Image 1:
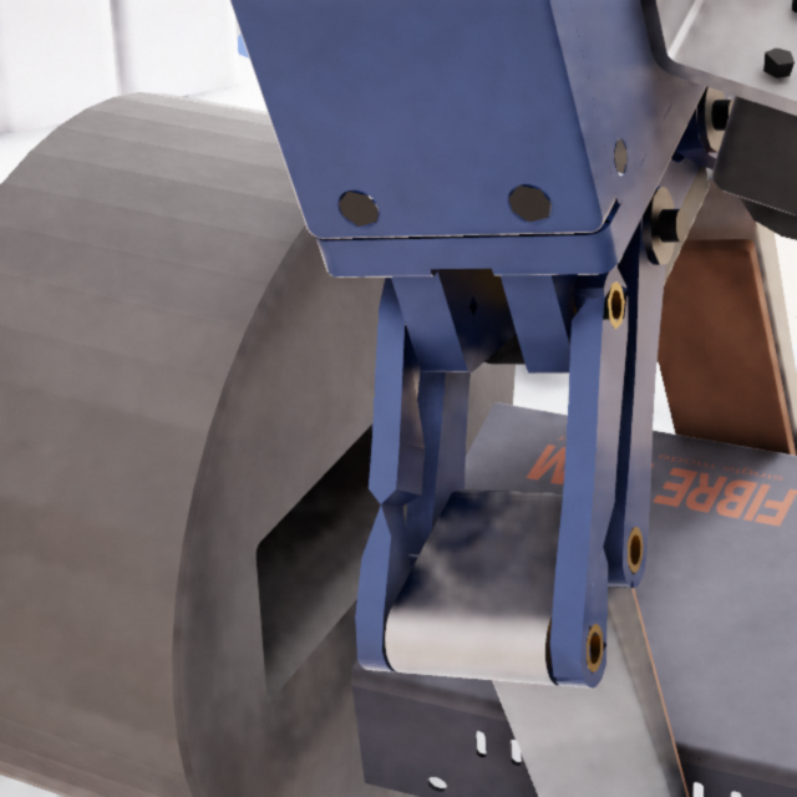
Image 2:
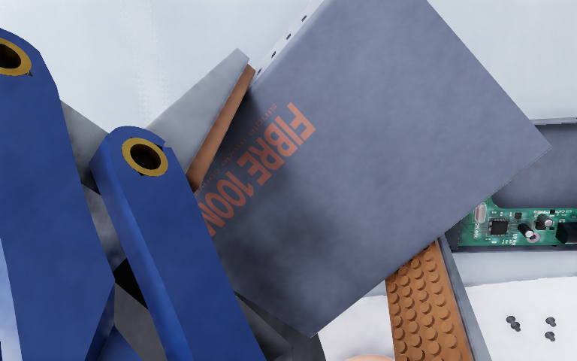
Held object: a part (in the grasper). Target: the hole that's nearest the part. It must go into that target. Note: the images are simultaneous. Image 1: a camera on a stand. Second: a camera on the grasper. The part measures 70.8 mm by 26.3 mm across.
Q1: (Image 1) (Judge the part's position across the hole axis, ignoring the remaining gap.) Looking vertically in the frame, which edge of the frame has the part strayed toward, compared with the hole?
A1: The bottom edge
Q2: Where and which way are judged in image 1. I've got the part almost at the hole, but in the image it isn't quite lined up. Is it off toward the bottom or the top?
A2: bottom
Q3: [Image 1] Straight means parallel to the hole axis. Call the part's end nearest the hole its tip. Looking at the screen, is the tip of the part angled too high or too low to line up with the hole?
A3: Too low
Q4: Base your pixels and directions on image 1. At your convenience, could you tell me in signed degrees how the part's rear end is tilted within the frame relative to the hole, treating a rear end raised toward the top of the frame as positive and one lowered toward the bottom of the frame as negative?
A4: +3°
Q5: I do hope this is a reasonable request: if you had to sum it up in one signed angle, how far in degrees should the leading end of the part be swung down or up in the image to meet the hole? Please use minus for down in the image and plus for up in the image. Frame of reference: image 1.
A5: +3°
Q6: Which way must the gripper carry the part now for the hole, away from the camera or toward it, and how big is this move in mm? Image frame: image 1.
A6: Toward the camera, 12.0 mm.
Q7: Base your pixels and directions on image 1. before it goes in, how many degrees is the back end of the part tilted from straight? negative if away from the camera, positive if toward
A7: -4°
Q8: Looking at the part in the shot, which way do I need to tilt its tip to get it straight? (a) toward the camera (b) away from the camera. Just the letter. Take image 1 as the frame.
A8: b
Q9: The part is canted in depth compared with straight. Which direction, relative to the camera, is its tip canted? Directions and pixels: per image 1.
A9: Toward the camera
